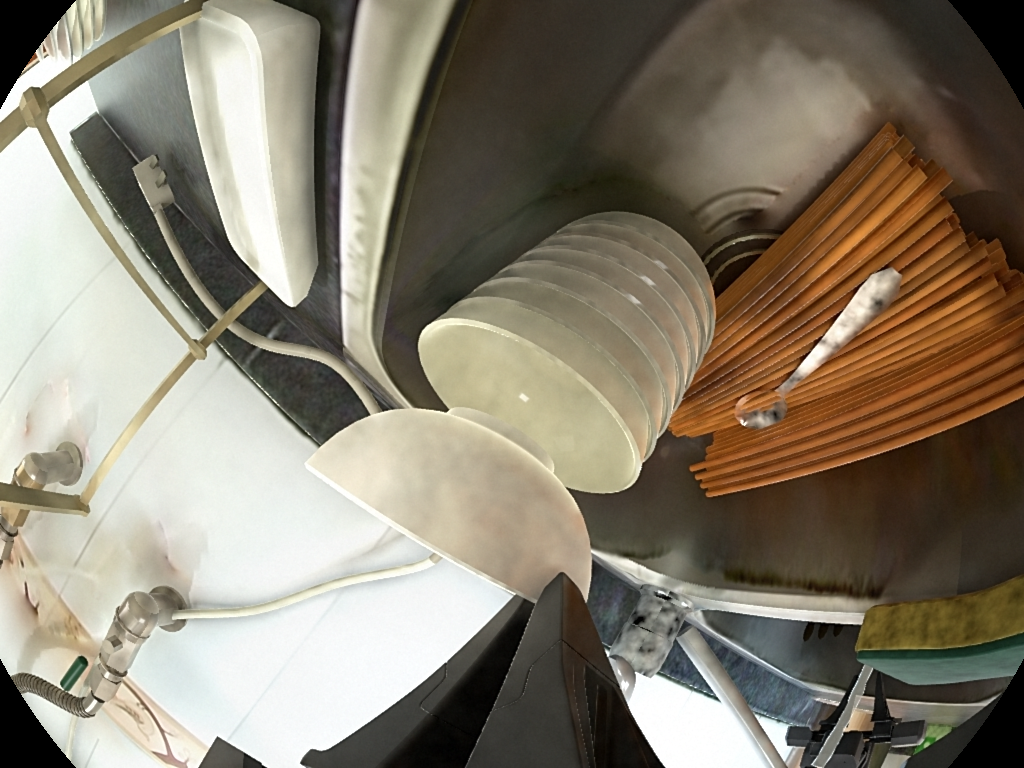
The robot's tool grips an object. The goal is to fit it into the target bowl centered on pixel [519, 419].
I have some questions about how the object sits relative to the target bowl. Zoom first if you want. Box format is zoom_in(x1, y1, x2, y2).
zoom_in(330, 190, 720, 580)
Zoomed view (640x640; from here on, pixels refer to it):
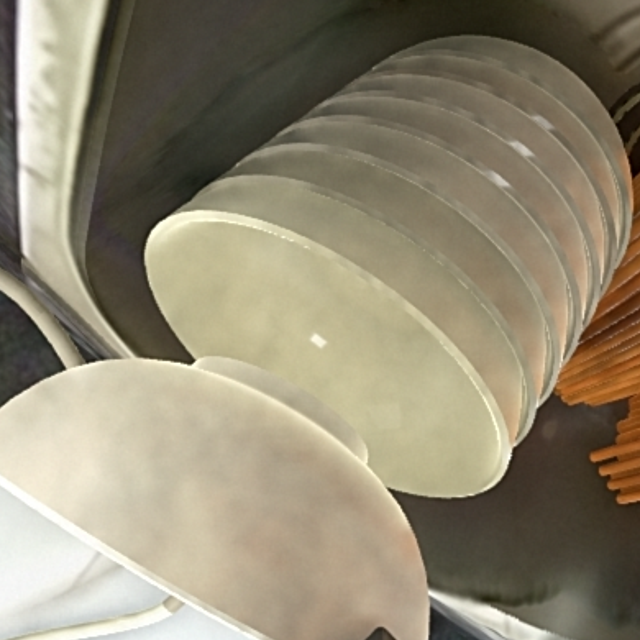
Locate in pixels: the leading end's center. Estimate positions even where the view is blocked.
[278, 416]
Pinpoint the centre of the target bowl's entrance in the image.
[310, 376]
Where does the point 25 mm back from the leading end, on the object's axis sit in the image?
[228, 502]
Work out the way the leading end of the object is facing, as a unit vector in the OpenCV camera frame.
[0.46, -0.77, 0.45]
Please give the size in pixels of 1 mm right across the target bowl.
3.7
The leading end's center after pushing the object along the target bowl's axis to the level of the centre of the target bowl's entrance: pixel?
[315, 362]
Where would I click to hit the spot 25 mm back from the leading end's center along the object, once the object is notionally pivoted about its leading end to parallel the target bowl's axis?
[220, 497]
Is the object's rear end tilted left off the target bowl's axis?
no
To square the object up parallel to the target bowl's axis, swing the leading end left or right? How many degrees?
right, 5 deg
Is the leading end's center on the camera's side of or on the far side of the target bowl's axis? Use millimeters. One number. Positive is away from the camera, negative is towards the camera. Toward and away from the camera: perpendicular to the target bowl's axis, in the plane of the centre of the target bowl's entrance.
-9.7
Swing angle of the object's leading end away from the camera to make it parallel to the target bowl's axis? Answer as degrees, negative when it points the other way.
0
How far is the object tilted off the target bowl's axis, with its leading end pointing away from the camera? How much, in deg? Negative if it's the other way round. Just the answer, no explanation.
0
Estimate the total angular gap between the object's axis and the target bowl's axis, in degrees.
5 deg
